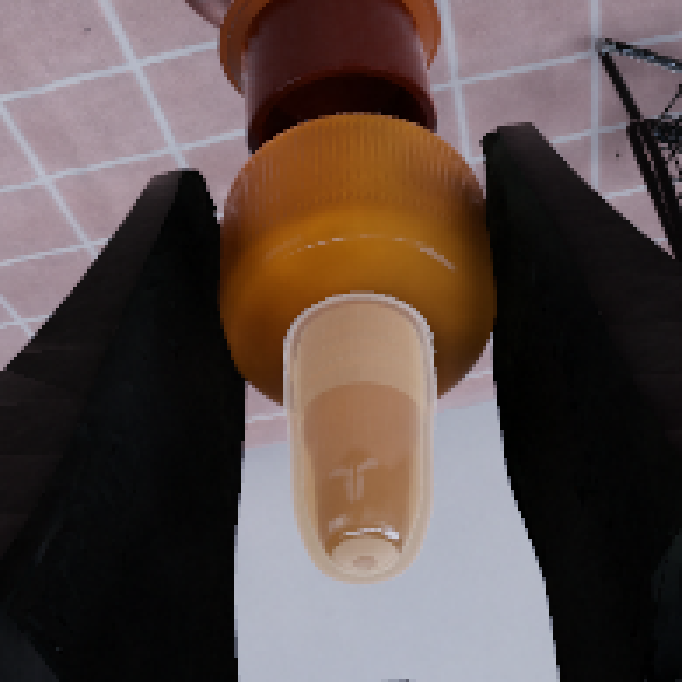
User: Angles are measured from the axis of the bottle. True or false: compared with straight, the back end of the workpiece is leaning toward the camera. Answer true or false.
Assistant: true
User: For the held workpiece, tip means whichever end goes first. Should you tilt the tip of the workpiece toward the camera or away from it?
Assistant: toward
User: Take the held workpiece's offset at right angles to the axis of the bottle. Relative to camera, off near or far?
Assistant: Far
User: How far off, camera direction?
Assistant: 2.5 mm too far from the camera.
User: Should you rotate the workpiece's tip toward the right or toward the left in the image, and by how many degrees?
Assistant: Toward the left, 3°
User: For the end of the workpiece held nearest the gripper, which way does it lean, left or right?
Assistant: left
